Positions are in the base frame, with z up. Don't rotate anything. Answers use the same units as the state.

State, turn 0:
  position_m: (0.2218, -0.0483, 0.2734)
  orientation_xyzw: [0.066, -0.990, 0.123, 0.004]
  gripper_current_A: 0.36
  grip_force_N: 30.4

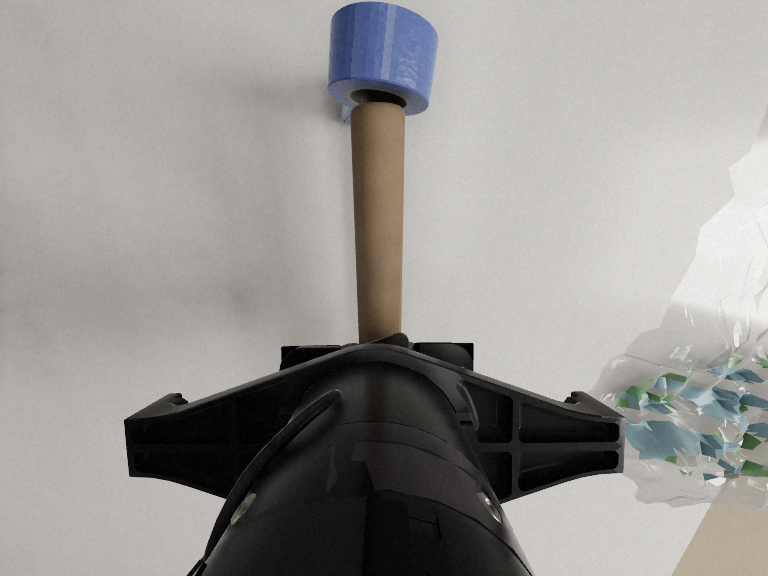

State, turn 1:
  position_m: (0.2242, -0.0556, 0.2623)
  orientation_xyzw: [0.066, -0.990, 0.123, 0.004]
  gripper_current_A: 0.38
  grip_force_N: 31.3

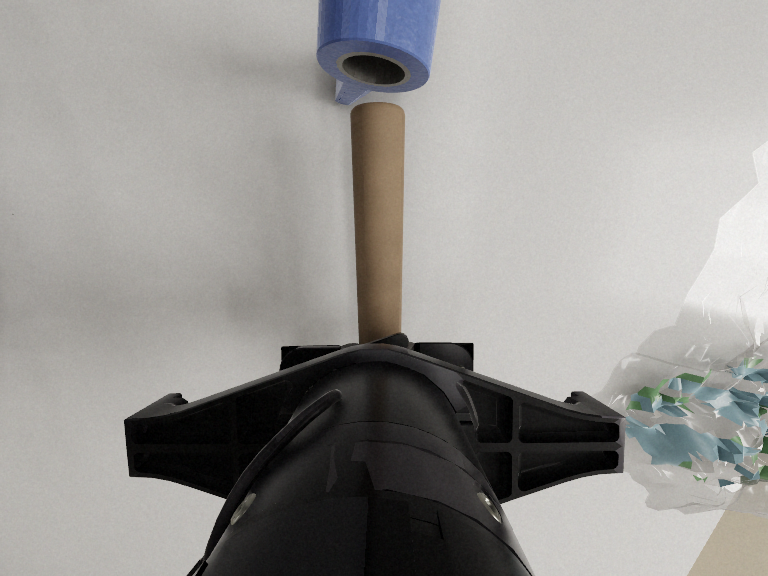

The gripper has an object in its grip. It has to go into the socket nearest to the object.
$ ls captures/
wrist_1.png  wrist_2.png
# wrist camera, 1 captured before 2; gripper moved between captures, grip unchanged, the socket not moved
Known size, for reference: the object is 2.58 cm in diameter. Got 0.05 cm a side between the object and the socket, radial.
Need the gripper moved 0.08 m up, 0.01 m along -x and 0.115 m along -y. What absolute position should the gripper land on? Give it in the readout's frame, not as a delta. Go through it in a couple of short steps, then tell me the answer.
Now at (0.2242, -0.0556, 0.2623)
Move by (-0.0100, -0.1150, 0.0800)
x: 0.2242 - 0.0100 = 0.2142
y: -0.0556 - 0.1150 = -0.1706
z: 0.2623 + 0.0800 = 0.3423
So: (0.2142, -0.1706, 0.3423)
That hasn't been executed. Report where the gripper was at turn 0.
(0.2218, -0.0483, 0.2734)
